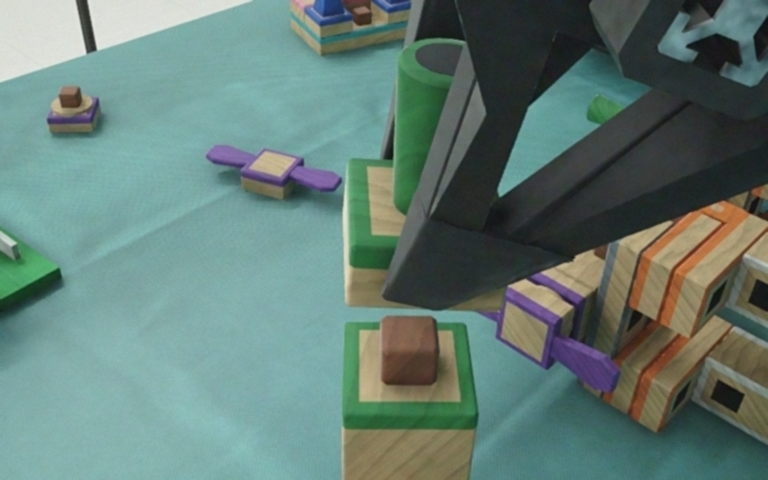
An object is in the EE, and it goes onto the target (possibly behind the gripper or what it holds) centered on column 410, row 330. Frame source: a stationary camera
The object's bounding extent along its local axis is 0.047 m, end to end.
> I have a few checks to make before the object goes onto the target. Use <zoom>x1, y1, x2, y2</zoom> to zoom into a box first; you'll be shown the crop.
<zoom>200, 40, 600, 440</zoom>
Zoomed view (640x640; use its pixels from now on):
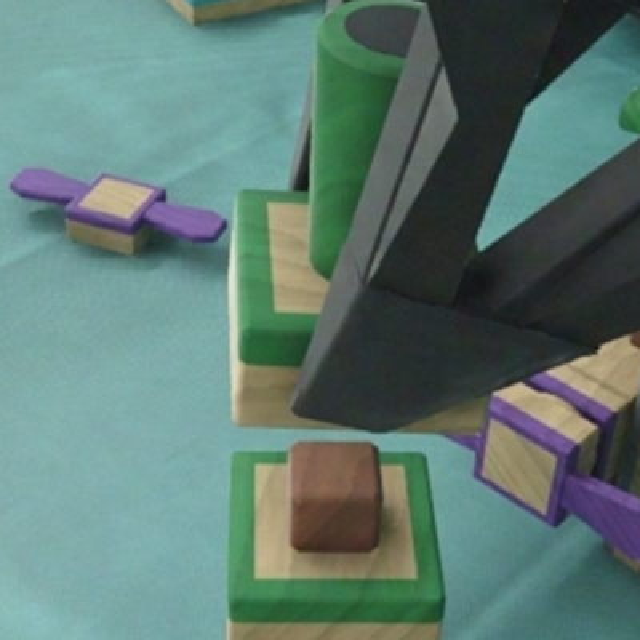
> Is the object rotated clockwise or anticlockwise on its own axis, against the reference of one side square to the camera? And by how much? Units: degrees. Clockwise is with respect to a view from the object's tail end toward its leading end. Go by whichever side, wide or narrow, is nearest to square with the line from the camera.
anticlockwise, 10.7°
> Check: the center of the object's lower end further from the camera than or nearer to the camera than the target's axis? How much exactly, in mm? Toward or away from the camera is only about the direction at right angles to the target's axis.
nearer, 4.3 mm
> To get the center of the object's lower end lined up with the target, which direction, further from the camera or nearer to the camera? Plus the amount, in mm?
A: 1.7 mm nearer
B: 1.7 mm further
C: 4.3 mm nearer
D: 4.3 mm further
D
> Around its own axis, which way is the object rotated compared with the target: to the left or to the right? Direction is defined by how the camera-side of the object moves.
right
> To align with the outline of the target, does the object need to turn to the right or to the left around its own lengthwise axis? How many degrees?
left, 1.6°
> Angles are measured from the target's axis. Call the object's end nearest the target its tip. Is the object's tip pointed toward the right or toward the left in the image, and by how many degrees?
Toward the left, 4.3°
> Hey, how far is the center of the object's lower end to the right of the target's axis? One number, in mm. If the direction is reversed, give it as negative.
0.7
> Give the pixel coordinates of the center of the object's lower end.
[348, 355]
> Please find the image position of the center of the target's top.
[336, 465]
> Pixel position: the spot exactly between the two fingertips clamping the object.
[342, 337]
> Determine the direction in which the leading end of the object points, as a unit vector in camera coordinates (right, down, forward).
[-0.10, 0.79, 0.61]
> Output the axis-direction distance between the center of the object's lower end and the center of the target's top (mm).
24.3 mm
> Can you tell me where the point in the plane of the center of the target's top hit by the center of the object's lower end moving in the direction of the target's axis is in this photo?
[339, 486]
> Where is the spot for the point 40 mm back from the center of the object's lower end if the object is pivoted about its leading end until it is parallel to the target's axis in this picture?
[365, 86]
